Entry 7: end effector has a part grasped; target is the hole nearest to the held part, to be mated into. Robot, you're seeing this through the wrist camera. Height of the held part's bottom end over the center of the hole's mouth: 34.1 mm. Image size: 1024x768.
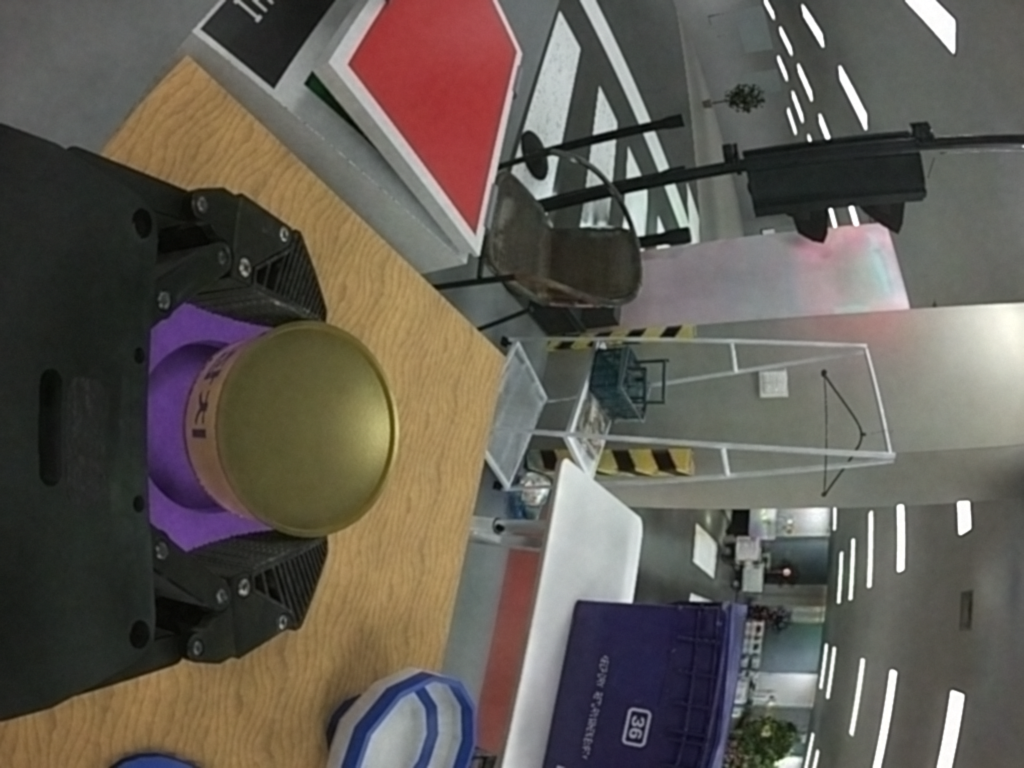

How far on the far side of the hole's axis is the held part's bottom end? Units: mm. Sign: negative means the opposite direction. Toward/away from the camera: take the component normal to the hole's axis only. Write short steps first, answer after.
Leading end at (267, 428), hole at (213, 427)
Gap along the axis ≈ 34.1 mm
Pushed straight in, it lands at (230, 427)
Its miss has a component of 16.2 px away from the camera
Scale that way ≈ 1.89 px/mm
Offset = 16.2 / 1.89 = 8.6 mm
Answer: 8.6
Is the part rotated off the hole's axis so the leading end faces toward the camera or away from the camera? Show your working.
If it were straight, the part would be seen about 32° from end-on
It's seen about 26° from end-on
Its back end leans 32 - 26 = 6° toward the camera, so its leading end points away from the camera
Answer: away
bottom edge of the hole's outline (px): (215, 513)
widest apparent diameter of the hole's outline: 173 px
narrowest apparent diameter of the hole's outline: 147 px
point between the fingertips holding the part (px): (320, 428)
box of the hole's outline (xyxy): [134, 340, 282, 513]
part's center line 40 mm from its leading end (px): (318, 428)
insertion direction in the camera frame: [-0.86, 0.05, 0.51]
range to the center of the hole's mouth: 23.8 cm
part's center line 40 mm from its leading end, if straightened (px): (326, 430)
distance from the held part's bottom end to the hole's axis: 8.6 mm
